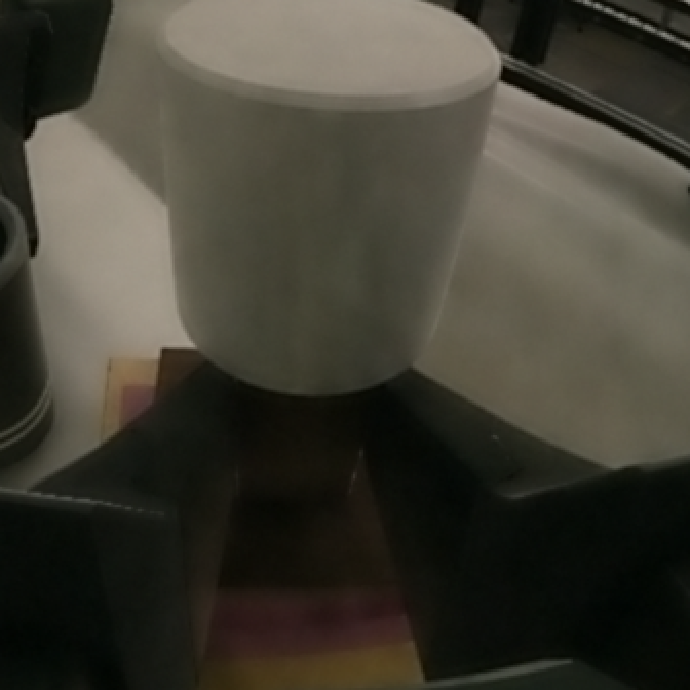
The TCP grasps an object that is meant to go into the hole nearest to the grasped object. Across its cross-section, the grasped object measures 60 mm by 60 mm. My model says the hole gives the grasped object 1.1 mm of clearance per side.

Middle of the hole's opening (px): [274, 507]
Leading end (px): [289, 472]
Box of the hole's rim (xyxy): [141, 402, 426, 631]
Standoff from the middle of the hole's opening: 18 mm
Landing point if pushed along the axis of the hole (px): [278, 509]
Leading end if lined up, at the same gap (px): [285, 469]
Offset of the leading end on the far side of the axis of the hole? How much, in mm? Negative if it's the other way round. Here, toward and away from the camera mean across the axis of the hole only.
0
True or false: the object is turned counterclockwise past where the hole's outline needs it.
False
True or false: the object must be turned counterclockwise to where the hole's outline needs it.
True
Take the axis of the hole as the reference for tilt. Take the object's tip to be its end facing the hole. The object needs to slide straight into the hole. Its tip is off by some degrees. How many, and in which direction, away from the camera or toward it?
2 degrees, away from the camera.
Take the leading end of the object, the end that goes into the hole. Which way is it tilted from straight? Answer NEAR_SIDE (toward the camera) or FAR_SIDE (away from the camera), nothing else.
FAR_SIDE
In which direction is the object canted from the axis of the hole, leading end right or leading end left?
Right
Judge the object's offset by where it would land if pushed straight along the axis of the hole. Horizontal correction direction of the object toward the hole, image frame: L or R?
L
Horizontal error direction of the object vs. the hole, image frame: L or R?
R
